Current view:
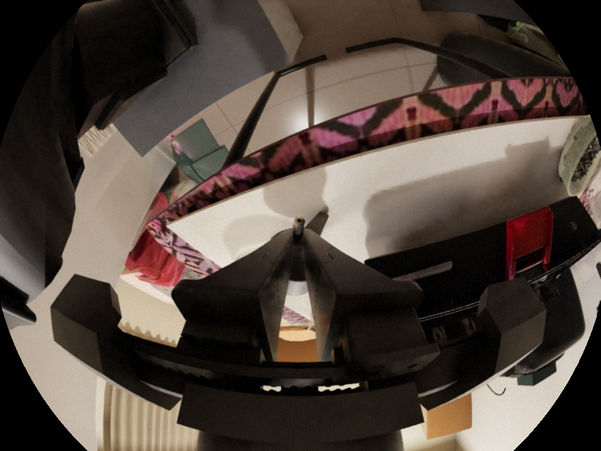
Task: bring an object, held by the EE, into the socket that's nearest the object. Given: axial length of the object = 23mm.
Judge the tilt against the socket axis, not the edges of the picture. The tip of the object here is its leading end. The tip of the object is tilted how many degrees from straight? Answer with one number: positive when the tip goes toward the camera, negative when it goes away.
-9°
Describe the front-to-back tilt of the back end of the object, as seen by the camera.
Leaning toward the camera
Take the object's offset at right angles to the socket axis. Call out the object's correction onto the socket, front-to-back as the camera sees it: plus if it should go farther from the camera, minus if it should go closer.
-5.9 mm
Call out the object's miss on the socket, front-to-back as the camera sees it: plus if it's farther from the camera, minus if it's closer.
+5.9 mm
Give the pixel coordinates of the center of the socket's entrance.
(297, 252)
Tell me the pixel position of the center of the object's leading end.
(296, 239)
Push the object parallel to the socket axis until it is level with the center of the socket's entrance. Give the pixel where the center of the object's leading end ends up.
(295, 244)
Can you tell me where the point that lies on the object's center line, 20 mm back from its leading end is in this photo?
(298, 223)
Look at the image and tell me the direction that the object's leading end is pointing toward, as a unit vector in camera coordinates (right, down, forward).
[-0.08, 0.49, 0.87]
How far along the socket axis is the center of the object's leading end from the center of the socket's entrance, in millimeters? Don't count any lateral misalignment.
6.0 mm
